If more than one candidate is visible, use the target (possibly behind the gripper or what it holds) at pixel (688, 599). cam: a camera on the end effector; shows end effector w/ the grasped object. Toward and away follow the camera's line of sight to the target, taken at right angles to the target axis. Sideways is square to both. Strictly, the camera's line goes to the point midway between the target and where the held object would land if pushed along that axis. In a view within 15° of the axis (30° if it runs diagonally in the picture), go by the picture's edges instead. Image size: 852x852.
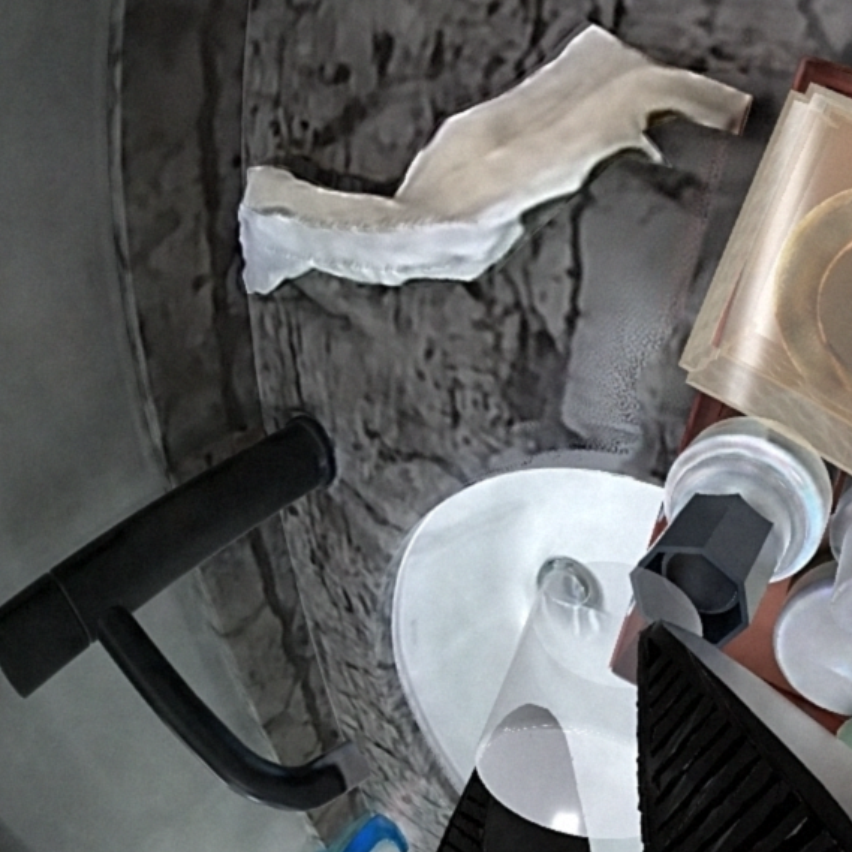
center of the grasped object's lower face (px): (615, 630)
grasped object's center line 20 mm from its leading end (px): (595, 716)
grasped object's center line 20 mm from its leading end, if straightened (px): (561, 704)
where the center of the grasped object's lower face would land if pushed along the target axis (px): (650, 582)
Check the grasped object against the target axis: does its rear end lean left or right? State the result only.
right
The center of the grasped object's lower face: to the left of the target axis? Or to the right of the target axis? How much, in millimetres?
left, 8 mm
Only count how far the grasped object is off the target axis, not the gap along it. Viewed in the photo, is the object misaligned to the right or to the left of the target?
Left
